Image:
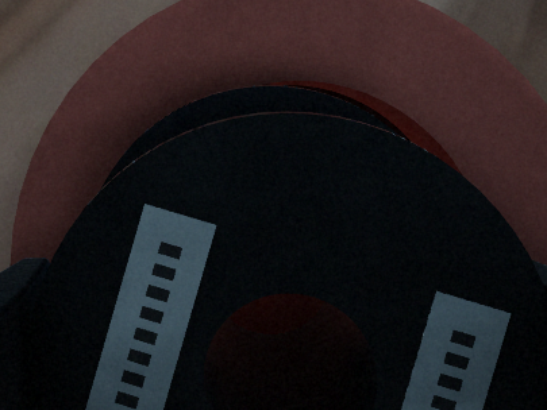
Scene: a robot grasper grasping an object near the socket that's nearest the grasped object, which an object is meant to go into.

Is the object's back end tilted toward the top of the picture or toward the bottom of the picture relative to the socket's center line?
down

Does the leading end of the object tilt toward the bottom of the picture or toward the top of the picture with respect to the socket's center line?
up

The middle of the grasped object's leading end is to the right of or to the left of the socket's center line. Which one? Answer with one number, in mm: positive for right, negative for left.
-6.7

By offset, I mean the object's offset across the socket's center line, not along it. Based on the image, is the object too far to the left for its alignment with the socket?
Yes

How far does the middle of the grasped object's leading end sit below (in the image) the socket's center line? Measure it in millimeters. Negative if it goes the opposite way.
0.2
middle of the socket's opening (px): (302, 266)
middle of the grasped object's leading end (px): (269, 273)
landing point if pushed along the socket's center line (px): (268, 267)
